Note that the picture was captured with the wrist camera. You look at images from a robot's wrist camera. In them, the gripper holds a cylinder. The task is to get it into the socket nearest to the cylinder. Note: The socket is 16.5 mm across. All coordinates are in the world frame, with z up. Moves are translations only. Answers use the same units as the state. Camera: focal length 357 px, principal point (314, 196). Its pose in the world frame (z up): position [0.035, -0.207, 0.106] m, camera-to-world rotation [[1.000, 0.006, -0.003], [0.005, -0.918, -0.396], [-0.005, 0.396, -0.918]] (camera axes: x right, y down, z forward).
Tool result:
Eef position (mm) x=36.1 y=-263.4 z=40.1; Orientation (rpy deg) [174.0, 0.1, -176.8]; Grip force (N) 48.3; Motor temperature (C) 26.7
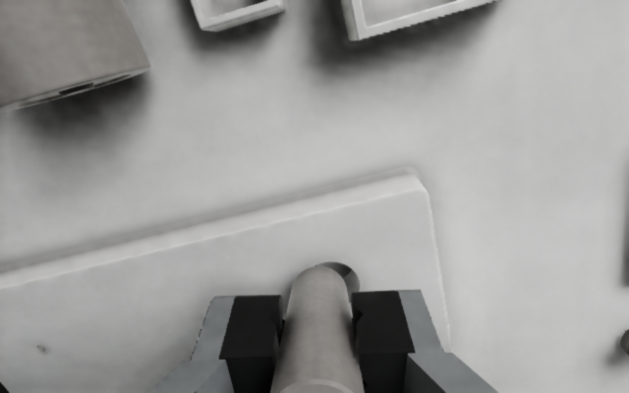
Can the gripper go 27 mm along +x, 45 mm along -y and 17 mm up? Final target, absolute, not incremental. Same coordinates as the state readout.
x=63.1 y=-308.4 z=57.1
